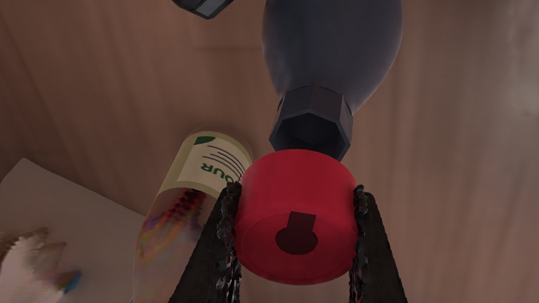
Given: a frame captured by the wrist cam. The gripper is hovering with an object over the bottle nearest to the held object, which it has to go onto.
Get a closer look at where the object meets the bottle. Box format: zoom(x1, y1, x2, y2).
zoom(180, 30, 450, 300)
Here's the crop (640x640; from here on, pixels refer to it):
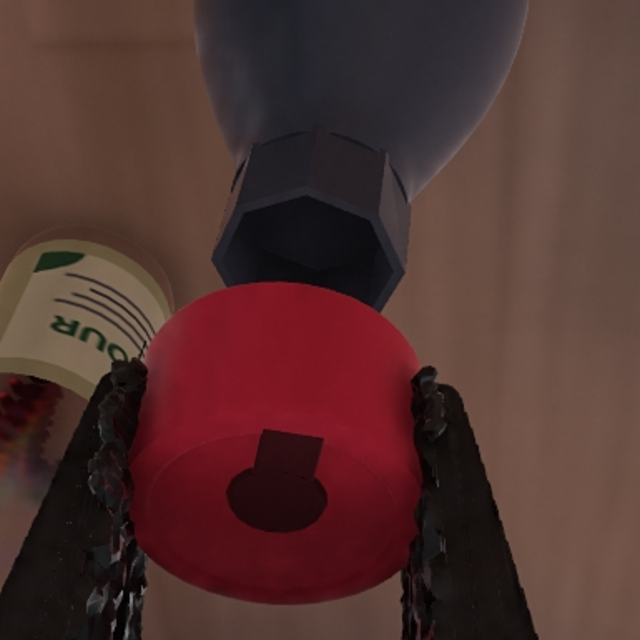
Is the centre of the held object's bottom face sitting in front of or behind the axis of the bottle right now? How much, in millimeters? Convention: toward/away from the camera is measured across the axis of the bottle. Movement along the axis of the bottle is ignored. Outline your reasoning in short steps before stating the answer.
Leading end at [281, 385], bottle at [306, 266]
Gap along the axis ≈ 30.7 mm
Pushed straight on, it lands at [313, 225]
Its miss has a component of 42.0 px toward the viewer
Scale that way ≈ 5.82 px/mm
Offset = 42.0 / 5.82 = 7.2 mm
Answer: In front, 7.2 mm
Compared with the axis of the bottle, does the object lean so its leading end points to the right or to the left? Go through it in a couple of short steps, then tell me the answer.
Leading end at [281, 385]
10 mm back along its center line: [276, 452]
If it were straight, that would be at [268, 450]
The difference has a component of 8.0 px to the right
At about 9.35 px/mm, that's 8.0 / 9.35 = 0.9 mm
Its tail end leans asin(0.9 / 10) = 5° that way, so its leading end points to the left
Answer: Left
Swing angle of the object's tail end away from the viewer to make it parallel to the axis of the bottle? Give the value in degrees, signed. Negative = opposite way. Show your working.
If it were straight, the object would be seen about 45° from end-on
It's seen about 46° from end-on
Its tail end leans 46 - 45 = 1° away from the viewer, so its leading end points toward the viewer
Answer: -1
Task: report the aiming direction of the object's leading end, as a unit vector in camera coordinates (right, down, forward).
[0.10, -0.66, 0.75]
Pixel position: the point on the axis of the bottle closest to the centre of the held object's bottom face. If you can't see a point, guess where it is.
[275, 428]
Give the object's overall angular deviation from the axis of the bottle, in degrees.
5 degrees
